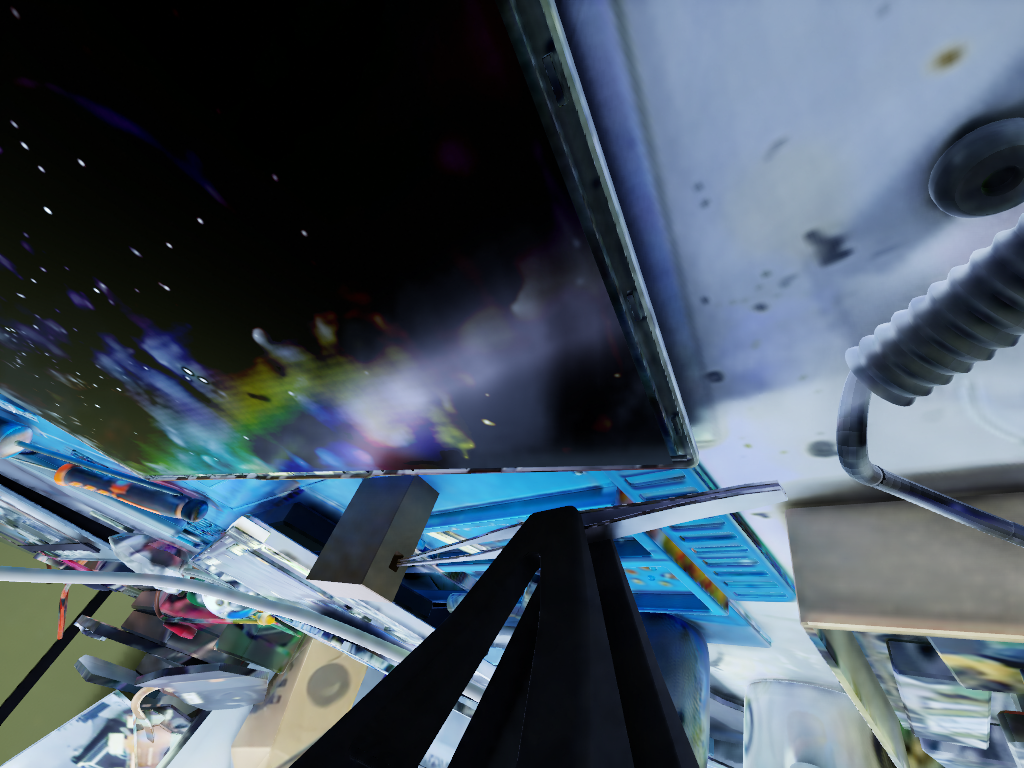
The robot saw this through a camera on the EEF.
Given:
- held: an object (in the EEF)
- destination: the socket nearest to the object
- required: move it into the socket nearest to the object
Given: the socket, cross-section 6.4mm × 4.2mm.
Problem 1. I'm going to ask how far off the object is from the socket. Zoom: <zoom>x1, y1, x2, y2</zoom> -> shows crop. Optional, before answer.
<zoom>350, 530, 450, 630</zoom>
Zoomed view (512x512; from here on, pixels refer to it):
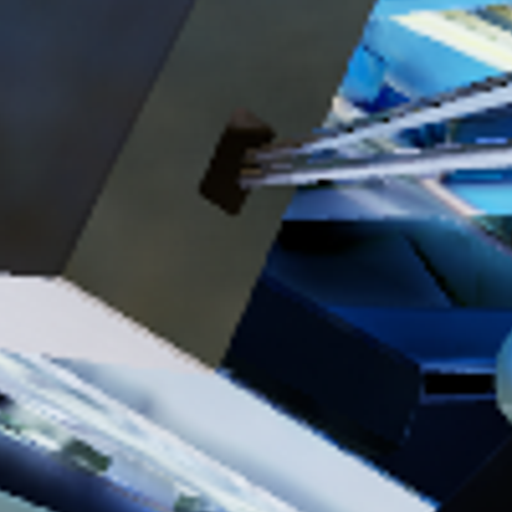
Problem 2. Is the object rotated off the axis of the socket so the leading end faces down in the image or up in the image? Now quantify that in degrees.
8° down
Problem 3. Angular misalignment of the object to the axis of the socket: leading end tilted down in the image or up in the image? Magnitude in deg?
8° down
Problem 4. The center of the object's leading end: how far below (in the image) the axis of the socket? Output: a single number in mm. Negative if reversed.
0
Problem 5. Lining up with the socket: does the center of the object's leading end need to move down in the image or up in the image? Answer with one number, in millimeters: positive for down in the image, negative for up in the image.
0
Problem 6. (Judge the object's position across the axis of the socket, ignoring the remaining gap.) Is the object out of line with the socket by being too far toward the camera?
Yes
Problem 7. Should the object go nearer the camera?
No
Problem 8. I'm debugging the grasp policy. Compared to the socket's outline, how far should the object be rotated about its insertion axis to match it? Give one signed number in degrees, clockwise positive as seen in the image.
9°
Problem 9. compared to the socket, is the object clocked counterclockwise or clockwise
counterclockwise
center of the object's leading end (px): (245, 168)
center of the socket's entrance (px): (237, 160)
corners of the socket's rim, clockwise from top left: (237, 102), (276, 130), (237, 219), (195, 192)
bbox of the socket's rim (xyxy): [195, 102, 276, 219]
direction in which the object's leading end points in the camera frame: [-0.77, 0.34, 0.54]
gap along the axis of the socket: 4 mm
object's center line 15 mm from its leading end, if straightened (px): (396, 175)
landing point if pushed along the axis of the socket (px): (211, 167)
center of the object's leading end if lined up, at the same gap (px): (271, 162)
